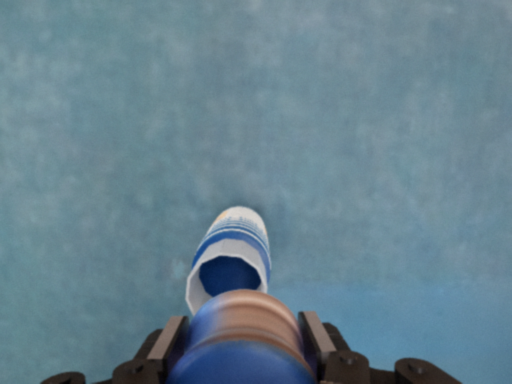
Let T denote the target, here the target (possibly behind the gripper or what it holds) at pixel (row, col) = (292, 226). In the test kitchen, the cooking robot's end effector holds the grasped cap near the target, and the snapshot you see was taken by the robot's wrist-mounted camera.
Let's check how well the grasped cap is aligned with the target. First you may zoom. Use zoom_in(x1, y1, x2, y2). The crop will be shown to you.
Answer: zoom_in(160, 194, 350, 384)
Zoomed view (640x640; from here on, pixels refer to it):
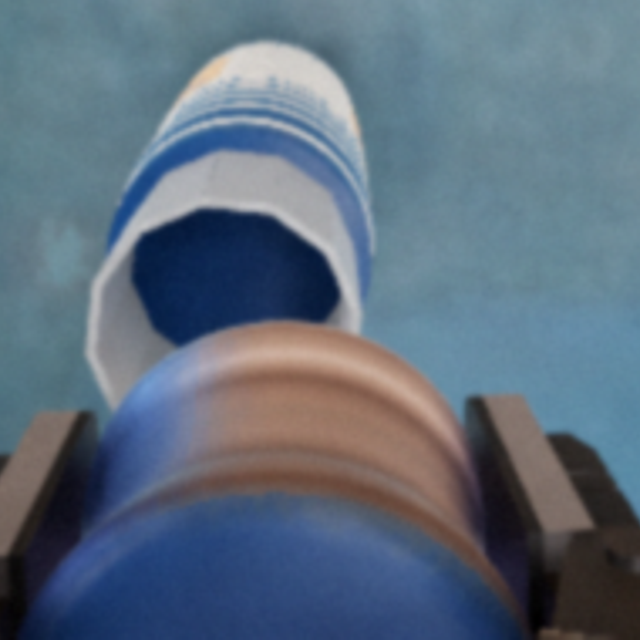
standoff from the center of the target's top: 33 mm

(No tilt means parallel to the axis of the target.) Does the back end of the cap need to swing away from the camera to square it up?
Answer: No

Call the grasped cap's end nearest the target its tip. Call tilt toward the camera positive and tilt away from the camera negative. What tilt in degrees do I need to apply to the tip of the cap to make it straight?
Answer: -5°
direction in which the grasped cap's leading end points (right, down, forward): [-0.01, -0.15, 0.99]
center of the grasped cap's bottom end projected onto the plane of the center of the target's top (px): (290, 395)
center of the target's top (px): (224, 332)
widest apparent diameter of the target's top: 278 px
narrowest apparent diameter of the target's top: 267 px
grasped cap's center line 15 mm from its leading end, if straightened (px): (281, 576)

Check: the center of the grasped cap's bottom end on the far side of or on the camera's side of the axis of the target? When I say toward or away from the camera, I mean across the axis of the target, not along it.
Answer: far side

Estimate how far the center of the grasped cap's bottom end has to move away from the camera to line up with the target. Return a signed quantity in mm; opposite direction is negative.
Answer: -8

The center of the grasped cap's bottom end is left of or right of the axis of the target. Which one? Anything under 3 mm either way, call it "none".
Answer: right

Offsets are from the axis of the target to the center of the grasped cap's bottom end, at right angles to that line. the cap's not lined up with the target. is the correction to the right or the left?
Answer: to the left
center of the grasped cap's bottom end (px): (284, 507)
